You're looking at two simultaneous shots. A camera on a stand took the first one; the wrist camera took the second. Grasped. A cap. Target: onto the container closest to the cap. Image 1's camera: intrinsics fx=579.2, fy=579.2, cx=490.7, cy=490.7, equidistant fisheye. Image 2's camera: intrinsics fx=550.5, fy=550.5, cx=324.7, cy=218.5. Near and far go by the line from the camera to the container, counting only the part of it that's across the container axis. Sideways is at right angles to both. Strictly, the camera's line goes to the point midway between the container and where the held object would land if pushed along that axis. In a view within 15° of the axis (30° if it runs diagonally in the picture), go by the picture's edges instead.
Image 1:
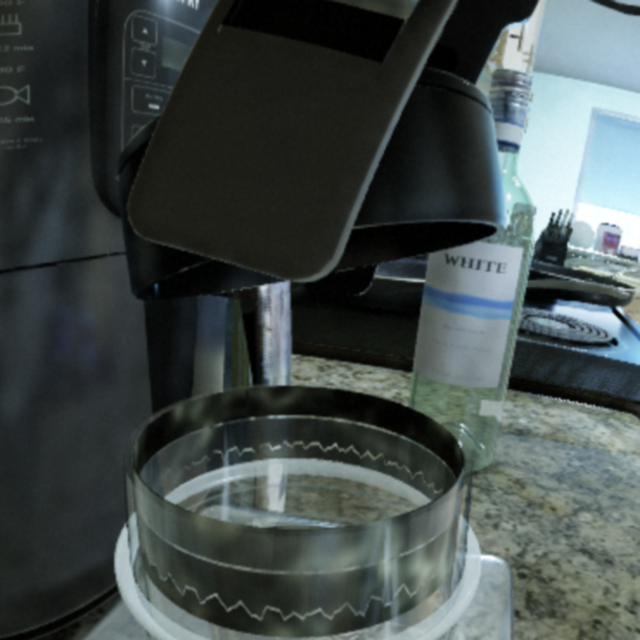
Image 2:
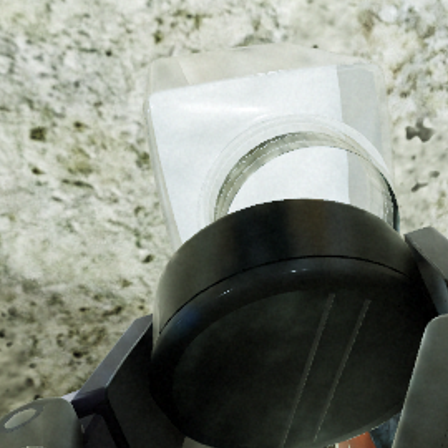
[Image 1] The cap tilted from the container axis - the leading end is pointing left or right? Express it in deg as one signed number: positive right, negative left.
14
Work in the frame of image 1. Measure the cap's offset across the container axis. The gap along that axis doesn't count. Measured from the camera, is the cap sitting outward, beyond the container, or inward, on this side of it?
Outward
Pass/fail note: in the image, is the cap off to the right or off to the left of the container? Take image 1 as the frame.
Off to the right
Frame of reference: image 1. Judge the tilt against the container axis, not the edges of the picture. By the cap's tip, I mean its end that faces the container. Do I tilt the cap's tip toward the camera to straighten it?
No.
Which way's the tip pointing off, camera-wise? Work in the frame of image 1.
Toward the camera.
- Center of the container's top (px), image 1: (298, 439)
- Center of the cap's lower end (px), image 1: (320, 260)
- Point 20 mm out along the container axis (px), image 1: (307, 293)
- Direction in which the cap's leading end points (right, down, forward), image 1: [0.13, 0.94, 0.33]
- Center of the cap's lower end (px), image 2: (289, 301)
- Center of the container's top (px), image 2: (315, 236)
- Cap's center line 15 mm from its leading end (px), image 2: (300, 359)
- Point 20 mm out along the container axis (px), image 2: (339, 269)
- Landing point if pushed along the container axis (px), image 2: (269, 257)
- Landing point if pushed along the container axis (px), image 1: (308, 407)
